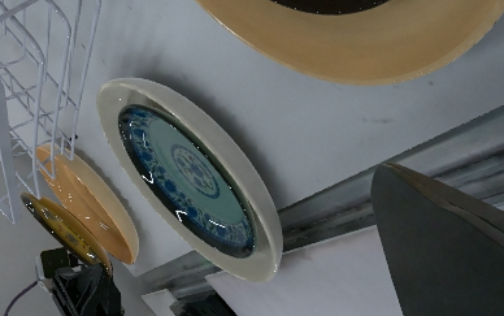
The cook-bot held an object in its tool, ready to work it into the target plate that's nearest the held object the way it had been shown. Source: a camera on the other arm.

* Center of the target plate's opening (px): (81, 206)
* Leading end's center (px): (76, 224)
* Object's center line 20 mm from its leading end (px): (64, 236)
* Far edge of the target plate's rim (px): (72, 215)
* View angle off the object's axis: 81 degrees
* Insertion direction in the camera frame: [0.69, -0.59, 0.42]
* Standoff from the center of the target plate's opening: 24.8 mm
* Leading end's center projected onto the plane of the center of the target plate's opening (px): (91, 211)
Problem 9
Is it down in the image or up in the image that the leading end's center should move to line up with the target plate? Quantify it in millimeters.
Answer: Up, 12.8 mm
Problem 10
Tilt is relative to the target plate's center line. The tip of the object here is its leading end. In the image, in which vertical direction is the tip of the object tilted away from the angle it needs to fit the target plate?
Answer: Up
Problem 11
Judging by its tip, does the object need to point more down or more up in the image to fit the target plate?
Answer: down
